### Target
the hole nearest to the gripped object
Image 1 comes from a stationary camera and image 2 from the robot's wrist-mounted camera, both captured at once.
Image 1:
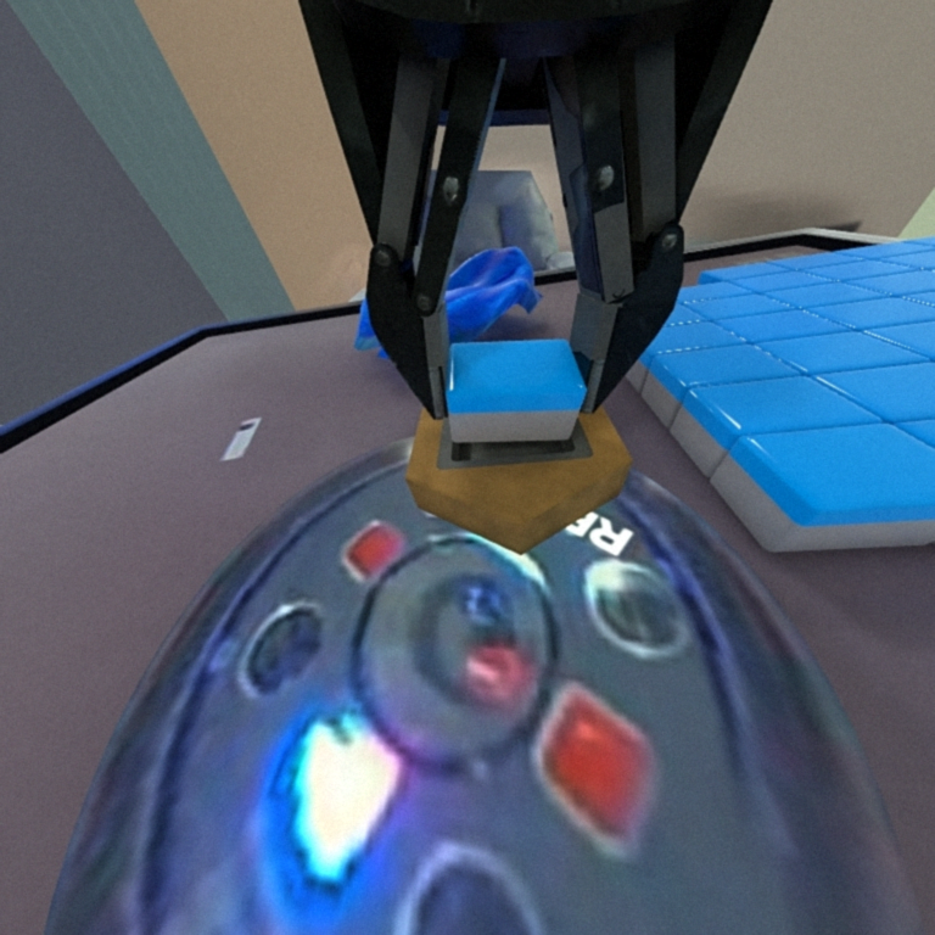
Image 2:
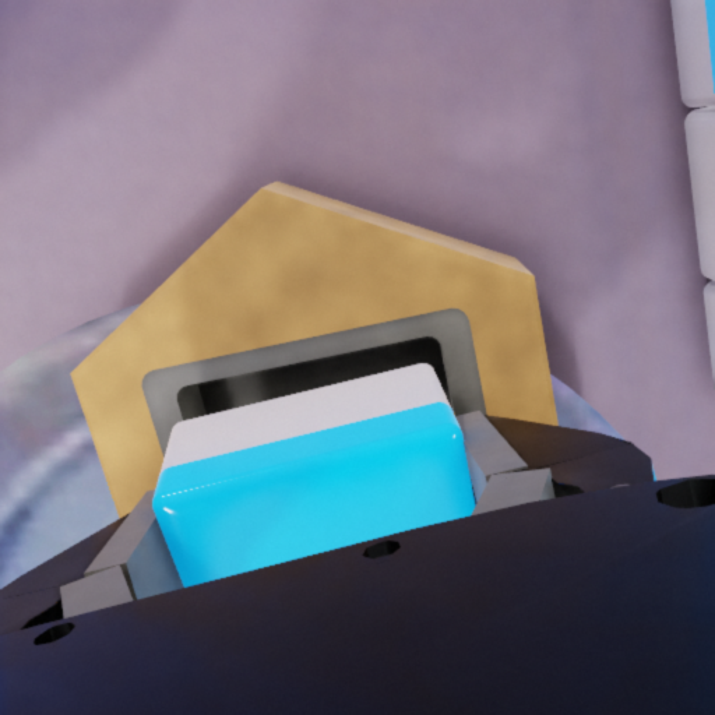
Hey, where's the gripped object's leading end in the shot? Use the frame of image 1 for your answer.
(507, 414)

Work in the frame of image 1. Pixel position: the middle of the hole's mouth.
(508, 428)

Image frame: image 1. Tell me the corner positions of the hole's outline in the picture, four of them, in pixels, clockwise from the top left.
(455, 411), (557, 400), (576, 451), (450, 461)

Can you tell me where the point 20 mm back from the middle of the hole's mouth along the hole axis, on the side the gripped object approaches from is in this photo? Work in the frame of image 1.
(506, 392)

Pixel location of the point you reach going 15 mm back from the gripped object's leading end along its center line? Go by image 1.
(509, 388)

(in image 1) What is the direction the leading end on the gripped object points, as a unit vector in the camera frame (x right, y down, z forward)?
[0.05, 0.60, 0.80]

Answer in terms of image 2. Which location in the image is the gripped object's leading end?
(322, 469)

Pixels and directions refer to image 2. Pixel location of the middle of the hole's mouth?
(326, 452)

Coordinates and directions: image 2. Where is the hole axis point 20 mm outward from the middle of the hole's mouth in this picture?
(318, 495)

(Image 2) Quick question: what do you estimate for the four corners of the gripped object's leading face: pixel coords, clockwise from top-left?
(169, 421), (431, 357), (463, 513), (223, 571)

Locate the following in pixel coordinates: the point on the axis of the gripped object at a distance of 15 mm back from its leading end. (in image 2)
(326, 512)

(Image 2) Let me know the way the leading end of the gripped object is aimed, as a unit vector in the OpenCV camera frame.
[-0.09, -0.39, 0.92]

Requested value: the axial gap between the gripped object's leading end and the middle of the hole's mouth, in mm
9

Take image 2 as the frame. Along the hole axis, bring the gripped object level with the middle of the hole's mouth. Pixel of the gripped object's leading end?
(326, 452)

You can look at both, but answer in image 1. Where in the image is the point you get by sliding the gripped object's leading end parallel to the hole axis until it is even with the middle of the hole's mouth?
(508, 428)

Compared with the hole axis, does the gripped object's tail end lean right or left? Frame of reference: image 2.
right

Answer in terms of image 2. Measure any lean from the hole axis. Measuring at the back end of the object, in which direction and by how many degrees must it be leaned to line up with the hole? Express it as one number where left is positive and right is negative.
+8°

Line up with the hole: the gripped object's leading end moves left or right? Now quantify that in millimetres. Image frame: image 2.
0 mm

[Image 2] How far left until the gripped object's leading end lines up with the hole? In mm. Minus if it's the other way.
0

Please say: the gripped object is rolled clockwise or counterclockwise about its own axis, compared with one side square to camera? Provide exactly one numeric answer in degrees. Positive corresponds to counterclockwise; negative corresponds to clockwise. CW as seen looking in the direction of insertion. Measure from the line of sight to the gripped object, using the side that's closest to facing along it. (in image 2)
+9

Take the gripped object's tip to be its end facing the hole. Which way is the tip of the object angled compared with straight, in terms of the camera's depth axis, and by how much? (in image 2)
Toward the camera, 5°

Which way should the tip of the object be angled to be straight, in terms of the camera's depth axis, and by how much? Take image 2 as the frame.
Away from the camera, 5°

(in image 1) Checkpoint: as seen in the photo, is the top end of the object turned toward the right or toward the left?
right

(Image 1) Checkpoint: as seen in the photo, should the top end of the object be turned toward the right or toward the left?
left

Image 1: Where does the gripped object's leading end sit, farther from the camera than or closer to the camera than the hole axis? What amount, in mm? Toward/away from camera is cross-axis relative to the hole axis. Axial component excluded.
0 mm
